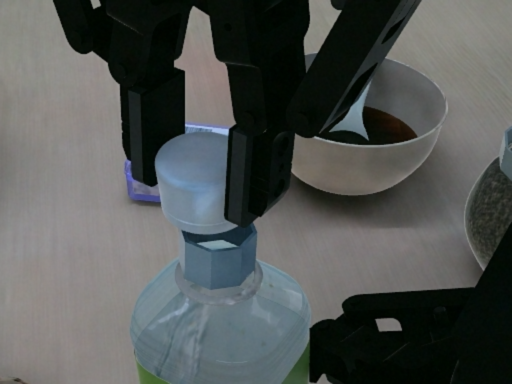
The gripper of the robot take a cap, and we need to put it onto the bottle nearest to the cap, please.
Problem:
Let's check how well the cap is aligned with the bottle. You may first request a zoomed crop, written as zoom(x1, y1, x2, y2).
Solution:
zoom(150, 110, 320, 280)
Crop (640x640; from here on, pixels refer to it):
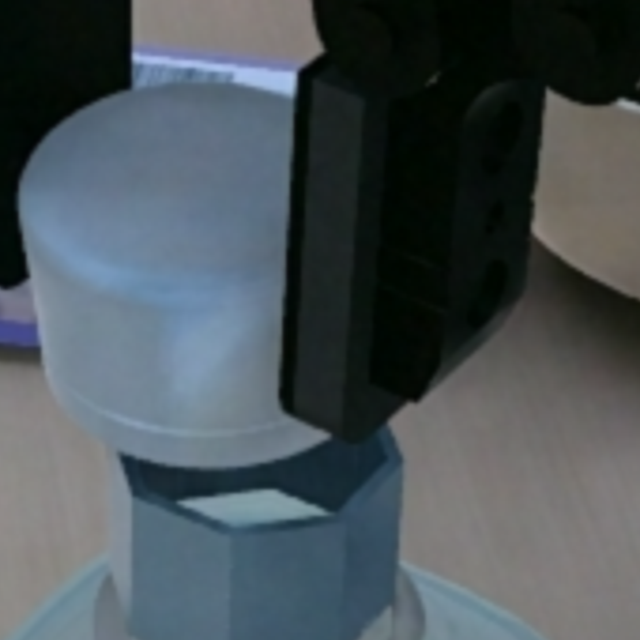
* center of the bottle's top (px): [257, 442]
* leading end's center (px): [216, 352]
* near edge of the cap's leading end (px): [212, 471]
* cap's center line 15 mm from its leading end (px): [210, 227]
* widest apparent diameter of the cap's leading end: 346 px
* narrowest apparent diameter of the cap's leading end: 227 px
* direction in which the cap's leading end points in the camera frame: [0.00, 0.76, 0.65]
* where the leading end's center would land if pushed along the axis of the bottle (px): [215, 404]
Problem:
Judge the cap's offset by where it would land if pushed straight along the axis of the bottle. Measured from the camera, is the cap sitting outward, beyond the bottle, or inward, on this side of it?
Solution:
Outward
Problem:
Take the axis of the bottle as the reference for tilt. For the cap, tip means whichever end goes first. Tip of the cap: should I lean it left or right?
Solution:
Left.
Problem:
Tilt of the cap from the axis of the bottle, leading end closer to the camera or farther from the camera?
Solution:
farther
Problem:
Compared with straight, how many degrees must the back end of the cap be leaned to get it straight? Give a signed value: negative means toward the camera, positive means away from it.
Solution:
+4°
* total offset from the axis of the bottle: 6.9 mm
